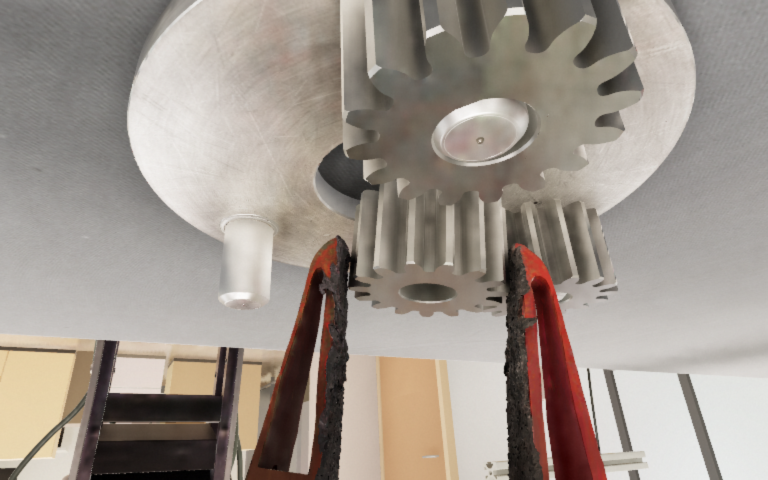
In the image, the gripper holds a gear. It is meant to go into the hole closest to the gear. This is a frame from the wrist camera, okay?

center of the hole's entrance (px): (407, 184)
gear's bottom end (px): (429, 211)
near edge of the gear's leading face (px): (427, 169)
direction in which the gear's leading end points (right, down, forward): [0.06, -0.90, 0.43]
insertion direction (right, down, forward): [-0.05, -0.91, 0.42]
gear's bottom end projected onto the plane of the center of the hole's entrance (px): (428, 199)
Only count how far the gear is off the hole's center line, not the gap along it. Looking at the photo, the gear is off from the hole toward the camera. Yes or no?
No
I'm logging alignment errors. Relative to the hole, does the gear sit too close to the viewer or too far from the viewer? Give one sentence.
It sits too far from the viewer.
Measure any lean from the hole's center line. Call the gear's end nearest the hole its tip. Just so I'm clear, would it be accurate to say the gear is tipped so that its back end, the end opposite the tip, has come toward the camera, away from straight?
Yes
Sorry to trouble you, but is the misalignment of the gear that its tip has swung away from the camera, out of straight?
Yes
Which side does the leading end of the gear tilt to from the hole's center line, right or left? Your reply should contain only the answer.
right
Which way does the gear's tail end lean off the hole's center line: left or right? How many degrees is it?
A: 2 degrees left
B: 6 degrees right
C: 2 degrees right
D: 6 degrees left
D
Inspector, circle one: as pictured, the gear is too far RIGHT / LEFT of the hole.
Right
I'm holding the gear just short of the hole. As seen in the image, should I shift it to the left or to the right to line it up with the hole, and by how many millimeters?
To the left, 5.3 mm
